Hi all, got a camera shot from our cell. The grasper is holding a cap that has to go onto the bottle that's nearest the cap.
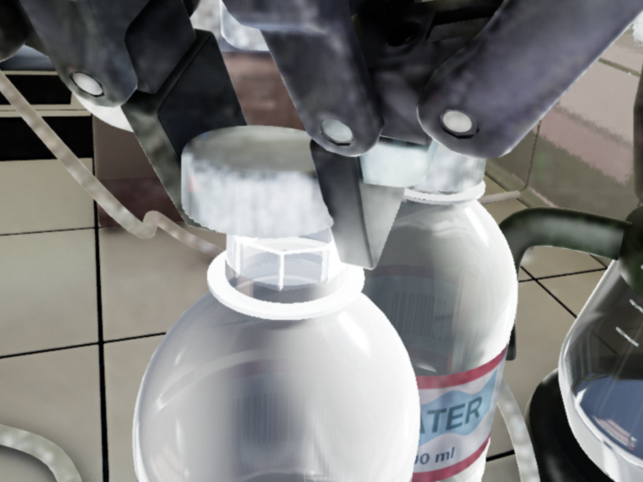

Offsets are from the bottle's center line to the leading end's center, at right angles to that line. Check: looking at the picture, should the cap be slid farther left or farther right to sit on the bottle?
Farther right
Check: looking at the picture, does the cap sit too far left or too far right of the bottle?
Too far left
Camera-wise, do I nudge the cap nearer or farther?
farther
